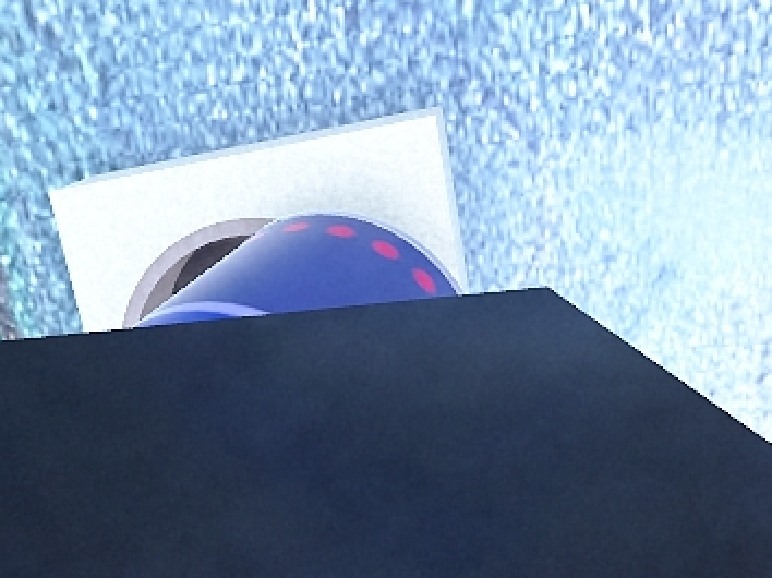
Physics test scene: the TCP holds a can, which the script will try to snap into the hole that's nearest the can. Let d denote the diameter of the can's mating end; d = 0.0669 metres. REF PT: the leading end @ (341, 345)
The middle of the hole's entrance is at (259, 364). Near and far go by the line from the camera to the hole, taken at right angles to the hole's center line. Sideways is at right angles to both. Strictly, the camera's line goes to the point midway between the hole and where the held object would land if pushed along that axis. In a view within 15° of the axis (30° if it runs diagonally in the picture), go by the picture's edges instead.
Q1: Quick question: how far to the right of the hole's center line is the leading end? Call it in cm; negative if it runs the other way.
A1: 1.51
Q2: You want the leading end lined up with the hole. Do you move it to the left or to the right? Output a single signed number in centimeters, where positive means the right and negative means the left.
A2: -1.51
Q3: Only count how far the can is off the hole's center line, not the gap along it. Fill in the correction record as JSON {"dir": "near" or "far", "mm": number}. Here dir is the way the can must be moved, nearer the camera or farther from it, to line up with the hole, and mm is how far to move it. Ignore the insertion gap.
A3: {"dir": "far", "mm": 20.5}
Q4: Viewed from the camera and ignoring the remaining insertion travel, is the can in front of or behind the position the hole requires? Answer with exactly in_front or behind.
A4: in_front
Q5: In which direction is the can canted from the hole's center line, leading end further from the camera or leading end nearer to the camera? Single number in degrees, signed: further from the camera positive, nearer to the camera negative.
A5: -14
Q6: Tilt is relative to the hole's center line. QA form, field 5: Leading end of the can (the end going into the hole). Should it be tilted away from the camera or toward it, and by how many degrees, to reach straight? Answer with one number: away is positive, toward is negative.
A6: 14°
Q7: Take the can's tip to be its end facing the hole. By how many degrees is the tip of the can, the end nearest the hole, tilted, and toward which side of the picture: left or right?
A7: 7° to the right
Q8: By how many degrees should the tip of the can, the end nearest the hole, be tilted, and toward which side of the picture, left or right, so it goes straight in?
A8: 7° to the left
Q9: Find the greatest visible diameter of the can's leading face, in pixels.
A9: 285
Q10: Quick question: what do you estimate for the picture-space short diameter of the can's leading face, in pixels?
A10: 239
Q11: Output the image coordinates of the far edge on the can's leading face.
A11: (286, 441)
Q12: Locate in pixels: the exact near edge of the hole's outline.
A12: (323, 253)
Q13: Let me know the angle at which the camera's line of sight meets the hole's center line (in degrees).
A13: 22
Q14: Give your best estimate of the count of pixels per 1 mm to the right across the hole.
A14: 3.9
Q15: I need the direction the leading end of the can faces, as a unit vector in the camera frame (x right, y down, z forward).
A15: [0.46, -0.43, 0.78]
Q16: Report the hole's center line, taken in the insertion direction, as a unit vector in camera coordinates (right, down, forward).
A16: [0.25, -0.32, 0.91]
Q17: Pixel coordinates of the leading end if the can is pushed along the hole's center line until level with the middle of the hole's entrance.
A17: (349, 329)
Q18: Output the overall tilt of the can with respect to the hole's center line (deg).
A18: 16
